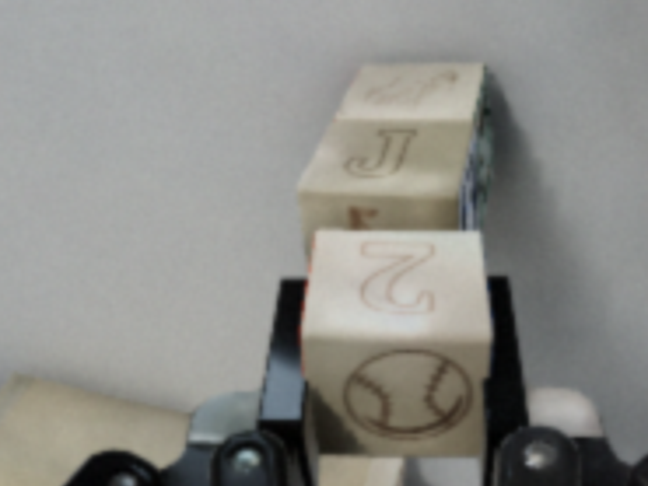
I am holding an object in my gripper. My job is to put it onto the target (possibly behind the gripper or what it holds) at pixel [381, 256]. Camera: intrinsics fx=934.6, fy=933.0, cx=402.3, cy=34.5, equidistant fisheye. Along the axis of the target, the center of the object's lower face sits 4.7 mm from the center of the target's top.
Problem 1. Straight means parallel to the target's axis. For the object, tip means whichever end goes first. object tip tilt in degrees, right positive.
-10

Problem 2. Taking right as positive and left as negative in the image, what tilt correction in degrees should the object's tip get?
10°

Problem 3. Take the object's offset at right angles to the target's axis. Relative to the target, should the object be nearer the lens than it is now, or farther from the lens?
Nearer

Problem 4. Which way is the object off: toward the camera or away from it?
Away from the camera, 3.3 mm.

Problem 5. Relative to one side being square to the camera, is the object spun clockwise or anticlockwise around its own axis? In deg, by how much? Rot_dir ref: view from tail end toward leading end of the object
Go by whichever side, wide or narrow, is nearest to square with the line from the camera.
0°

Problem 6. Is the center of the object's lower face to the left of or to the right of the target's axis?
right

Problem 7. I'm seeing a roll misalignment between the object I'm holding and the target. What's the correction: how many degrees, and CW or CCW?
5° CCW

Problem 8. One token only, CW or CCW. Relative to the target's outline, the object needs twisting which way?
CCW

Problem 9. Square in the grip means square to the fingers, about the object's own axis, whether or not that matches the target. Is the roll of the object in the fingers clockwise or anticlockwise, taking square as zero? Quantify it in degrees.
clockwise, 2°

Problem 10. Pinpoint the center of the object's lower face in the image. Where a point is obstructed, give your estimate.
[397, 291]

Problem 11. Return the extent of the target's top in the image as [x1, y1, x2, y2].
[293, 187, 464, 321]

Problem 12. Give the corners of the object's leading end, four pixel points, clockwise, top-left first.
[315, 225], [481, 228], [473, 350], [320, 348]

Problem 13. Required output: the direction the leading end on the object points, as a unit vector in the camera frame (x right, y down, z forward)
[0.00, -0.38, 0.93]

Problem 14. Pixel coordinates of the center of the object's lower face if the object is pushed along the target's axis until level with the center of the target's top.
[402, 277]

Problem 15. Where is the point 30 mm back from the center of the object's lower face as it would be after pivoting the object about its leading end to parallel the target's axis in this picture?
[365, 398]
